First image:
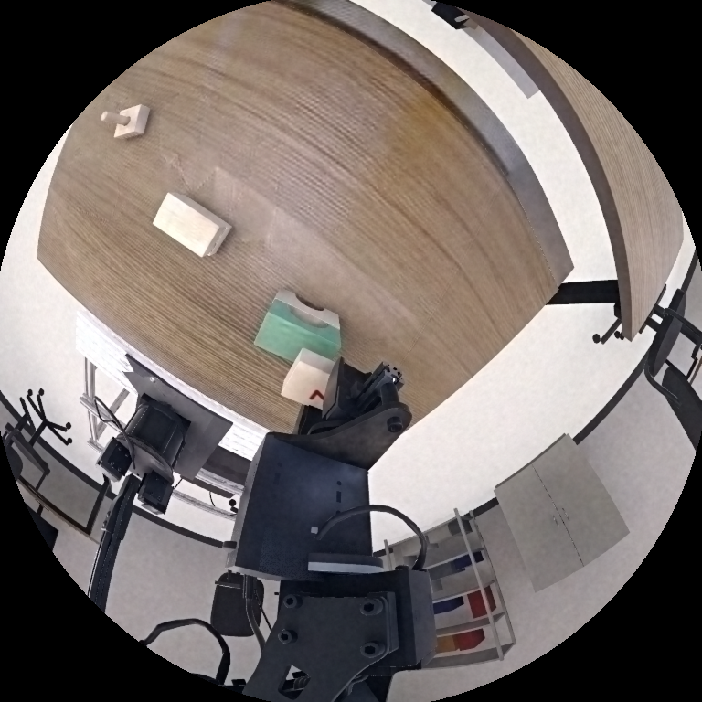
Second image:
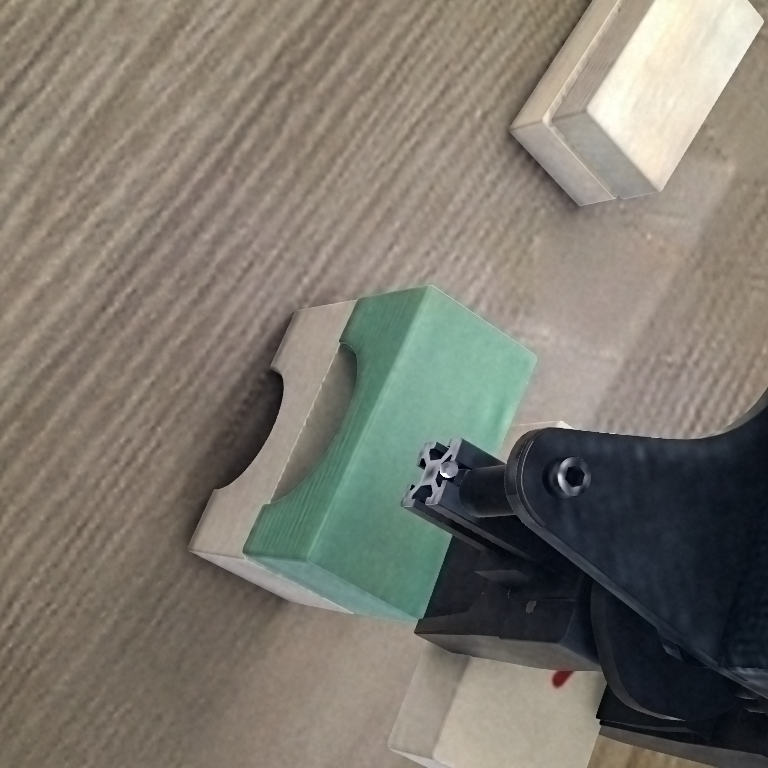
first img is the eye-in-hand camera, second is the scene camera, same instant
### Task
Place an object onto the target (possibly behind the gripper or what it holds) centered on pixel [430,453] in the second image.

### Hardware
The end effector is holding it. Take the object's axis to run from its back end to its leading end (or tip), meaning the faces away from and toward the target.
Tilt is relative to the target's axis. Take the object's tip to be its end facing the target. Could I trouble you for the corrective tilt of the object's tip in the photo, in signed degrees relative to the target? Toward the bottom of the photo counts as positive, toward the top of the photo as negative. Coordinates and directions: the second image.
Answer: -3°
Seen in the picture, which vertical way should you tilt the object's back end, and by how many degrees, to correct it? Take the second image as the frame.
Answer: Down, 3°
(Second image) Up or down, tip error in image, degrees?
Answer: Down 3°
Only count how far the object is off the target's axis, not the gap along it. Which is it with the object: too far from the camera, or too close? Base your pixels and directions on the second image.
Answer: Too close to the camera, 2.9 mm.
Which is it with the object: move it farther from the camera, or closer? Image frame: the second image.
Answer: Move it farther from the camera, 2.9 mm.
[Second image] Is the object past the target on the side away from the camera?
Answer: No
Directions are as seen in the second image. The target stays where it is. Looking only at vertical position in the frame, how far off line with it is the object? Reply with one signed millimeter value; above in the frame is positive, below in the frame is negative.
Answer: -28.2 mm
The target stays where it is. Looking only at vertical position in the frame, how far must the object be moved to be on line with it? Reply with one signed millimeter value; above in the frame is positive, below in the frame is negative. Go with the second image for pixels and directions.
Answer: +28.2 mm
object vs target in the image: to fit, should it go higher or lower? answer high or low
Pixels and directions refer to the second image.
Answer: high
